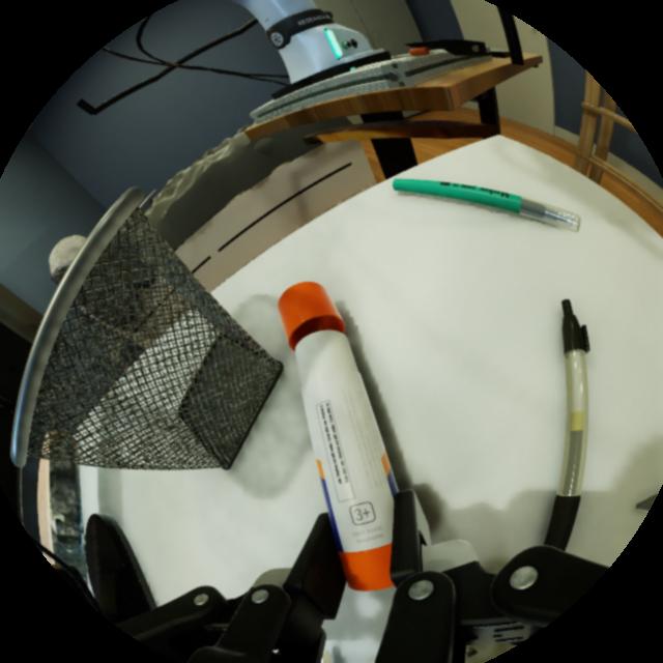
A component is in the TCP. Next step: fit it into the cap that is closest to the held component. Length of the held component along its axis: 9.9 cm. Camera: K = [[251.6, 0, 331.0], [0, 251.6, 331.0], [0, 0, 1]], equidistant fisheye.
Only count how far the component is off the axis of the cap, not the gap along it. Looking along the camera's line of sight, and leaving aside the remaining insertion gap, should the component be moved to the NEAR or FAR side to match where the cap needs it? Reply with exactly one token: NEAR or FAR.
NEAR
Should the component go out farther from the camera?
No
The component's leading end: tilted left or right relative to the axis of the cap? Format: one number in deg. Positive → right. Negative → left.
7
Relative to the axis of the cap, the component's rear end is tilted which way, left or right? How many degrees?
7° left
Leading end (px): (321, 347)
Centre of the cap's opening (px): (317, 336)
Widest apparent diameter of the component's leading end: 54 px
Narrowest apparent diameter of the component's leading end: 31 px
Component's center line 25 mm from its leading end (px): (334, 396)
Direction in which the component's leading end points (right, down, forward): [-0.23, -0.76, 0.61]
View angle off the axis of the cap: 53°
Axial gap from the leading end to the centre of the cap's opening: 4.8 mm
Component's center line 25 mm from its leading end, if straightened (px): (342, 394)
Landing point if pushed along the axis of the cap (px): (318, 339)
